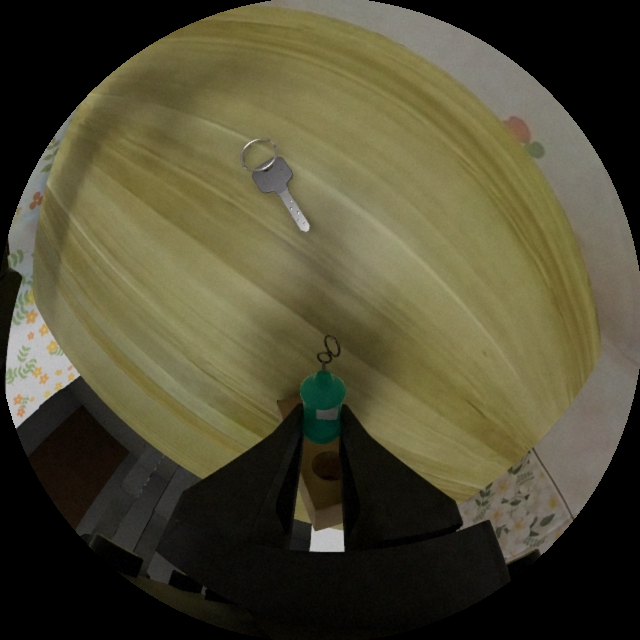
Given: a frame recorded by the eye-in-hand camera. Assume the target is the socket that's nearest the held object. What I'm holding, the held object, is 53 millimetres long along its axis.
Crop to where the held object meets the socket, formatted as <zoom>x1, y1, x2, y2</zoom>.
<zoom>170, 310, 420, 560</zoom>
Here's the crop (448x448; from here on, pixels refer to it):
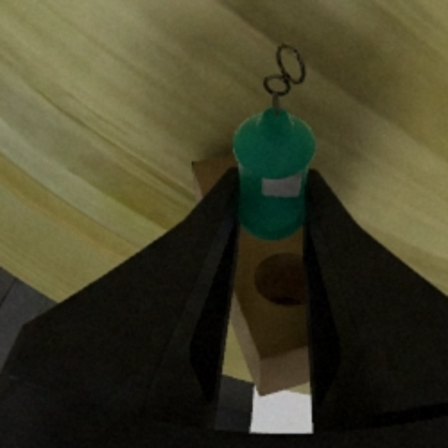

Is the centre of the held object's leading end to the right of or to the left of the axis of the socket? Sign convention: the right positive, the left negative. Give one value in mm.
-6.6

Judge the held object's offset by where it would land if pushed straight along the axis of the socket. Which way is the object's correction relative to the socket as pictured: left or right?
Right
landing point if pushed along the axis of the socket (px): [268, 279]
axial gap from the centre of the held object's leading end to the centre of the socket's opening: 34.8 mm
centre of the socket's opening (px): [288, 278]
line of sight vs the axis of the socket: 34°
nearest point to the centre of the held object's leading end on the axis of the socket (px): [296, 210]
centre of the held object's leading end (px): [271, 210]
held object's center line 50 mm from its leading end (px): [276, 76]
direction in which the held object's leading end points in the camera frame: [-0.01, 0.83, 0.55]

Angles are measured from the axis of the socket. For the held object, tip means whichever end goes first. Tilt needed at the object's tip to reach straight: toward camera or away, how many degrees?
Toward, 15°

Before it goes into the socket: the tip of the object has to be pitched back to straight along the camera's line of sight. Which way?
Toward the lens
